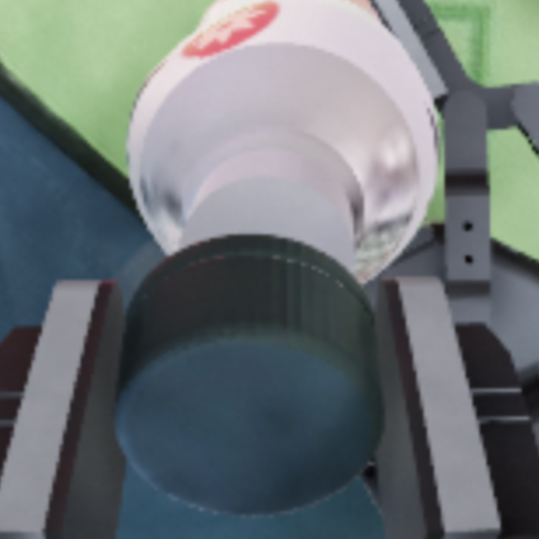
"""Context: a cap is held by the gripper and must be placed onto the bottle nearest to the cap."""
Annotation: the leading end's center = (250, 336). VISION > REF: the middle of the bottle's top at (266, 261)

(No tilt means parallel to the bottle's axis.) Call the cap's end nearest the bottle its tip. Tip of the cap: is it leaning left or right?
Left.
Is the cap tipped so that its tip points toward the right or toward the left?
Its tip points toward the left.
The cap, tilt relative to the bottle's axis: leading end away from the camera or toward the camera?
Toward
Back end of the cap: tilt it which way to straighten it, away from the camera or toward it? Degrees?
Toward the camera, 11°
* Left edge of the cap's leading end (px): (125, 324)
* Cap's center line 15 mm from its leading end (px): (249, 421)
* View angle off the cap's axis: 40°
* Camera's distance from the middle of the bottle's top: 13.4 cm
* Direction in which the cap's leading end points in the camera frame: [0.01, -0.64, 0.77]
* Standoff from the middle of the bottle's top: 25 mm
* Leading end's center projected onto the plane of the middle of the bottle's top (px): (262, 257)
